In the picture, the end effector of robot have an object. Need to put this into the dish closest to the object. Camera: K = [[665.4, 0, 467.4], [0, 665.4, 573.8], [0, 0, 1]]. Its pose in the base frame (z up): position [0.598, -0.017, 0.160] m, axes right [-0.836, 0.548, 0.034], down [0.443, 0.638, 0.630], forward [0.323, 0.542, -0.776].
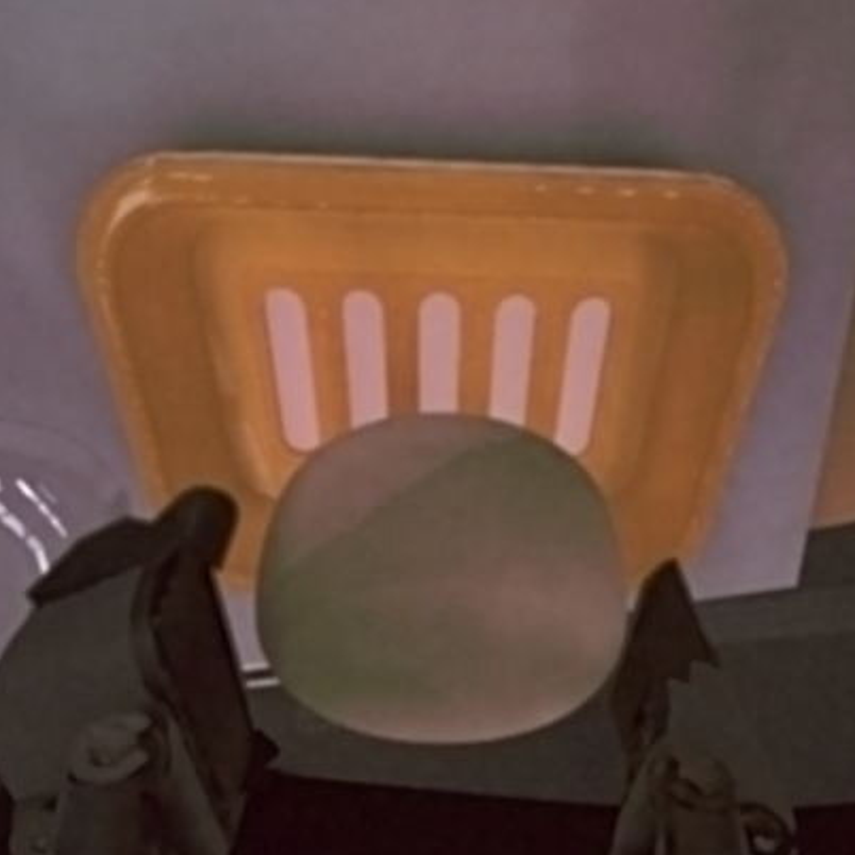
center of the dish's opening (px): [438, 431]
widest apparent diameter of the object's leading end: 319 px
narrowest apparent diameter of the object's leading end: 215 px
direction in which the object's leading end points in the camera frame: [-0.01, -0.79, 0.62]
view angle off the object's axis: 48.4 degrees
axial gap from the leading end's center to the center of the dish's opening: 16.3 mm
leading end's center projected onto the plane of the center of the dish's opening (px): [443, 491]
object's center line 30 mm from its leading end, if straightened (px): [445, 638]

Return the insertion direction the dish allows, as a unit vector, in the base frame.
[0.00, 0.00, -1.00]

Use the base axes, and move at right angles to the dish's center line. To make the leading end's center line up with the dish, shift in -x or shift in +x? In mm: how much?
-x, 7.5 mm

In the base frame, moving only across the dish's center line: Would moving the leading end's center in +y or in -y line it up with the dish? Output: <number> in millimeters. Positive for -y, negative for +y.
12.7

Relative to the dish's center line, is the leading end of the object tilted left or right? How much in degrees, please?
right, 1.3 degrees

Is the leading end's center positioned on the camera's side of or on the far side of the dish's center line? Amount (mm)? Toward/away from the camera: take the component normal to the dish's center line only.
far side, 14.8 mm

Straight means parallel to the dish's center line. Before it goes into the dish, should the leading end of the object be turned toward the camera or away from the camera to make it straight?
away
